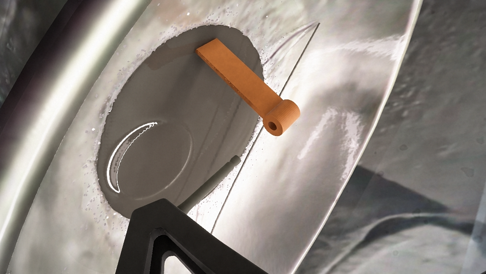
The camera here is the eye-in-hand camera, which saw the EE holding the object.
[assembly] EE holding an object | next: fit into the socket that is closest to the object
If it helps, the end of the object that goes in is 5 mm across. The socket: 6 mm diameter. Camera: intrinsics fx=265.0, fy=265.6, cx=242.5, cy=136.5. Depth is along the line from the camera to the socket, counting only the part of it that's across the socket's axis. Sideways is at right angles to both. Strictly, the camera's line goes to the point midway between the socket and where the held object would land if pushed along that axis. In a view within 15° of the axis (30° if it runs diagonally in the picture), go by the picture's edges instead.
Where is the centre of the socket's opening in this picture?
(272, 126)
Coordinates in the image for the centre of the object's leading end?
(237, 158)
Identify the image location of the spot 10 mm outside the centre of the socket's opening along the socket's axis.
(261, 135)
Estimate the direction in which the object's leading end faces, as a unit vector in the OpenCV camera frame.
[0.64, -0.56, 0.52]
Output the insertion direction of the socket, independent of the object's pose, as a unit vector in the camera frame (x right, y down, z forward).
[0.65, -0.57, 0.51]
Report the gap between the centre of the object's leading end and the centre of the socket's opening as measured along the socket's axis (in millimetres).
28
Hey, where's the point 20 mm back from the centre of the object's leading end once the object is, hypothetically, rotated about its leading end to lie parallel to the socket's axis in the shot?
(211, 183)
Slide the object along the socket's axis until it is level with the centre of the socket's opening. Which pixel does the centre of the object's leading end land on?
(269, 129)
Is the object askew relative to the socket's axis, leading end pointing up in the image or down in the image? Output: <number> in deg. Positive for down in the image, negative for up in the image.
0
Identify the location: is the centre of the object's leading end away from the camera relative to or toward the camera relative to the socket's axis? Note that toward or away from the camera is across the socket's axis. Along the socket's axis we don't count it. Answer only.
Away
